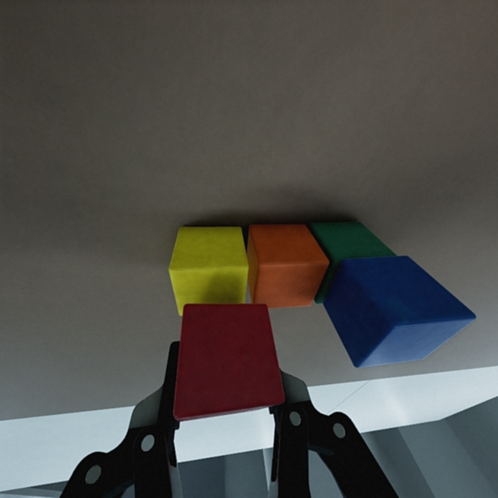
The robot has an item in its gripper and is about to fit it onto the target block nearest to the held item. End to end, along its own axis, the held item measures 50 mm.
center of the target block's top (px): (211, 294)
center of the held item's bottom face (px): (221, 319)
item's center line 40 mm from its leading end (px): (224, 390)
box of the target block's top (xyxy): [167, 267, 249, 317]
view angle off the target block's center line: 50.7°
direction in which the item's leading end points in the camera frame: [-0.12, -0.76, 0.64]
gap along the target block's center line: 14.1 mm
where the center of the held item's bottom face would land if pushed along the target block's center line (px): (221, 301)
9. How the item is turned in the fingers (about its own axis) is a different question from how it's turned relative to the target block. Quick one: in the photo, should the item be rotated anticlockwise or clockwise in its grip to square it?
It should be rotated anticlockwise in its grip.
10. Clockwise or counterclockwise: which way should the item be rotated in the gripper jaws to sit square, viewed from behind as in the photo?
Counterclockwise
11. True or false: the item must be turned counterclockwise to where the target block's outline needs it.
True
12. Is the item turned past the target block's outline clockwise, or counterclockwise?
clockwise
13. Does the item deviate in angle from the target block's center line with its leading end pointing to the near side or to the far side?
near side
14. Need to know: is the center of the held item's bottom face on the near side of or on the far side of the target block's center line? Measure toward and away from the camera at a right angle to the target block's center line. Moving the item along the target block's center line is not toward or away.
far side
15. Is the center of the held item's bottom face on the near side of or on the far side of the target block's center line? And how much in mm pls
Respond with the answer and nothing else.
far side, 9.1 mm
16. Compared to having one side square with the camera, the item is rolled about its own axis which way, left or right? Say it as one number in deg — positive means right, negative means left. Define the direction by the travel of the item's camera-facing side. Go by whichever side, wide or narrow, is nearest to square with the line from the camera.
+9.2
